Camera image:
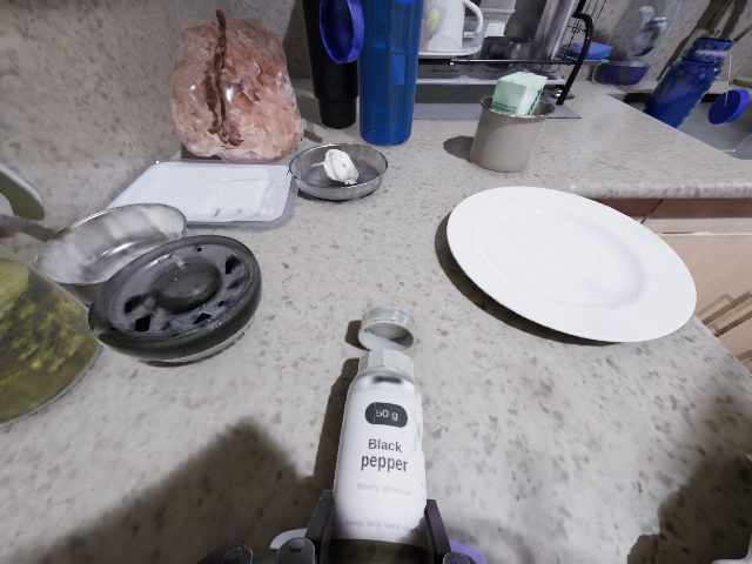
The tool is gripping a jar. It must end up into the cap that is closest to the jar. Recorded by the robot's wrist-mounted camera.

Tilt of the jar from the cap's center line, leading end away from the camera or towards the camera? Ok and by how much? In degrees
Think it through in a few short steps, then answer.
Leading end at [385, 365]
50 mm back along its center line: [381, 447]
If it were straight, that would be at [380, 449]
The difference has a component of 1.8 px towards the camera
At about 0.53 px/mm, that's 1.8 / 0.53 = 3.4 mm
Its back end leans asin(3.4 / 50) = 4° that way, so its leading end points away from the camera
Final answer: 4 deg away
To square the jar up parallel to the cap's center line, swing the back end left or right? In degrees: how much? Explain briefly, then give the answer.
Leading end at [385, 365]
50 mm back along its center line: [381, 447]
If it were straight, that would be at [380, 449]
The difference has a component of 1.1 px right
At about 1.85 px/mm, that's 1.1 / 1.85 = 0.6 mm
Its back end leans asin(0.6 / 50) = 1° that way, so its leading end points left
Final answer: 1 deg left
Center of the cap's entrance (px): [386, 338]
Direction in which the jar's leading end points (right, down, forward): [0.07, -0.65, 0.76]
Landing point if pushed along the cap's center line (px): [387, 339]
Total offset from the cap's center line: 0.4 mm
